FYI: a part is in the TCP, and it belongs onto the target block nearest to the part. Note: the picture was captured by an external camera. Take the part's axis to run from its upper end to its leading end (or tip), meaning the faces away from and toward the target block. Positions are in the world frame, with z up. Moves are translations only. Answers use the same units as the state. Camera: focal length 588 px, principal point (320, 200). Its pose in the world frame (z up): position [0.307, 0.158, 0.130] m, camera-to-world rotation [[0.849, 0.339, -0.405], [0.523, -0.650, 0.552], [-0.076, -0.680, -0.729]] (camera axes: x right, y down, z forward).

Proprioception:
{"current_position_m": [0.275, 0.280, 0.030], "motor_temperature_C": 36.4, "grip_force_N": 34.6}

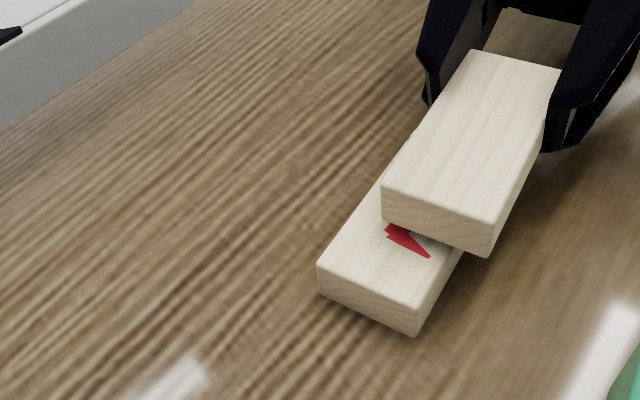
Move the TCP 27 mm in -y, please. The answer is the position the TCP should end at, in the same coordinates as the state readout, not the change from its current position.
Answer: [0.275, 0.253, 0.030]

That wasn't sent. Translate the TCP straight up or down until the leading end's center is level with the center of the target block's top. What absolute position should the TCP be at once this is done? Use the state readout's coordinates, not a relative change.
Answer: [0.275, 0.280, 0.025]
